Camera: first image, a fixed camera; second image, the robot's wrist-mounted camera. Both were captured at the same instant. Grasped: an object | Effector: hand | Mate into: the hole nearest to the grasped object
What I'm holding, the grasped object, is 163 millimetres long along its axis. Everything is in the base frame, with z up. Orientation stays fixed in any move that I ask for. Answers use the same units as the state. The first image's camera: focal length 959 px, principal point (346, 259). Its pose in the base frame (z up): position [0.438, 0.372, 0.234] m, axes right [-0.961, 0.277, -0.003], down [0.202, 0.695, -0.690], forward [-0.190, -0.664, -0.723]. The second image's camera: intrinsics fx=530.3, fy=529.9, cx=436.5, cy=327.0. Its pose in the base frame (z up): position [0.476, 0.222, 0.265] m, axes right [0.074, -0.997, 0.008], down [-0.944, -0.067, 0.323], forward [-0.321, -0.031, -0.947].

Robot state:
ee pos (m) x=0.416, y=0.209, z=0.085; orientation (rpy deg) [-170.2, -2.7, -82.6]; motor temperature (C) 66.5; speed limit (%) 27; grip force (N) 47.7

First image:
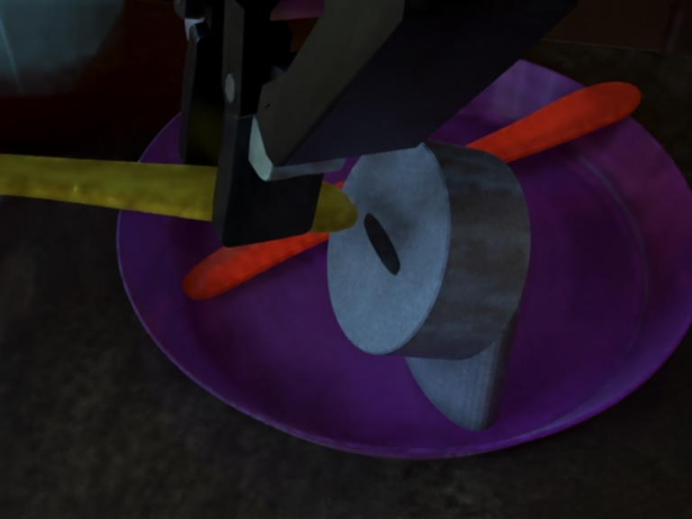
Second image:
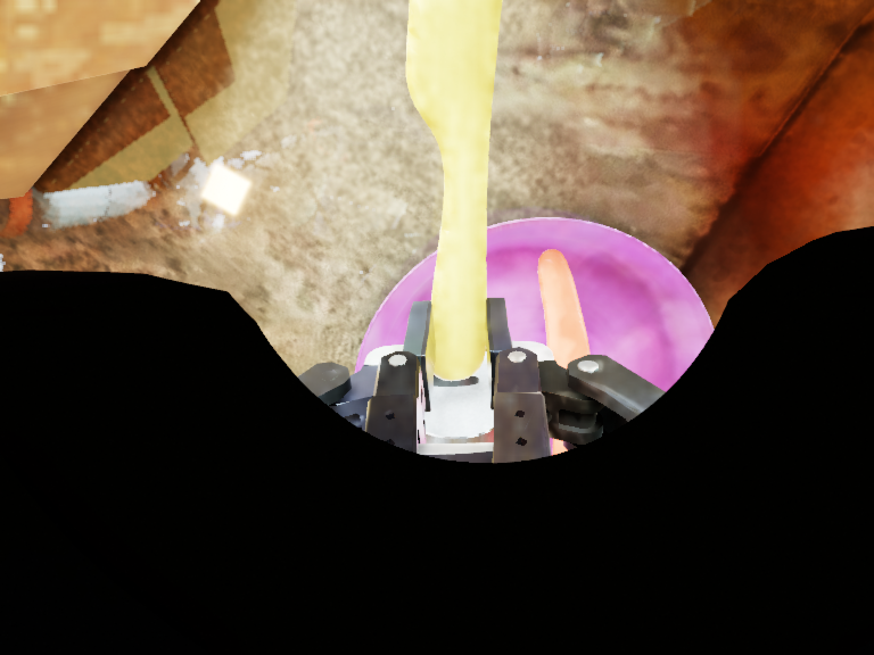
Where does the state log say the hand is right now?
x=0.416, y=0.209, z=0.085
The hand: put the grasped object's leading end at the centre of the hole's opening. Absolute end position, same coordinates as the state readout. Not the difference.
x=0.409, y=0.209, z=0.070
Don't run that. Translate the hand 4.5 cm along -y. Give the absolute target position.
x=0.416, y=0.164, z=0.085
